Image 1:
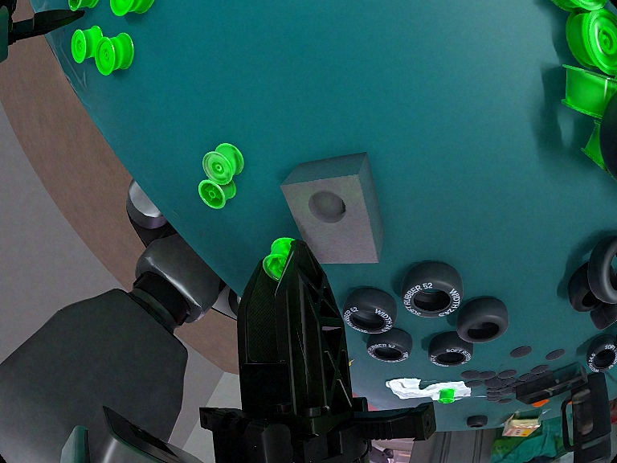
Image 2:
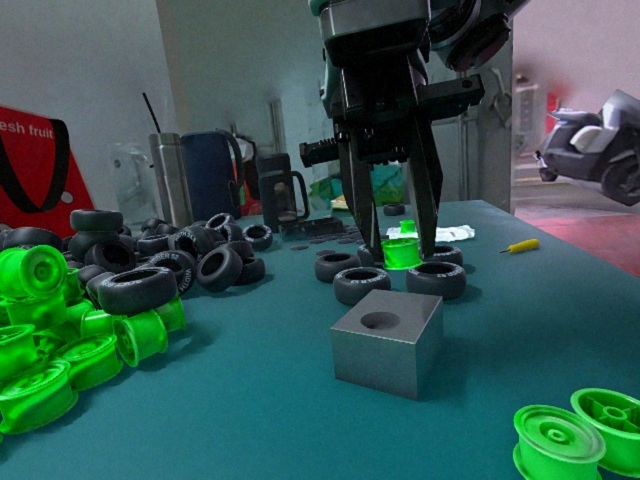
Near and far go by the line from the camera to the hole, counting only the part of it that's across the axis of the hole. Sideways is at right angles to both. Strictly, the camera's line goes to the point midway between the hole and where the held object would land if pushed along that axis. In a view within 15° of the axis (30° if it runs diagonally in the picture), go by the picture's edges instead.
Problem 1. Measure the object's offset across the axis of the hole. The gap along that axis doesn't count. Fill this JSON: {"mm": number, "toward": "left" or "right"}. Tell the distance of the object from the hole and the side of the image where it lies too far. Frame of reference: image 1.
{"mm": 5.7, "toward": "left"}
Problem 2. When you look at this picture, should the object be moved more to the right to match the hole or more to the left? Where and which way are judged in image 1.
right
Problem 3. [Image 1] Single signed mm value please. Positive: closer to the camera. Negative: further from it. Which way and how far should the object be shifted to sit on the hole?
12.1
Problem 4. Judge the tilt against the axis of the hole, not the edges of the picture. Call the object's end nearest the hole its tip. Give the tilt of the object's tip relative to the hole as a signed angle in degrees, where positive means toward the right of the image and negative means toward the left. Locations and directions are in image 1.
-4°
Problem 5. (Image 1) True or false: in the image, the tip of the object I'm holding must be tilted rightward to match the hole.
True
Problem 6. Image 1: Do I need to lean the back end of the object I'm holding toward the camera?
No.
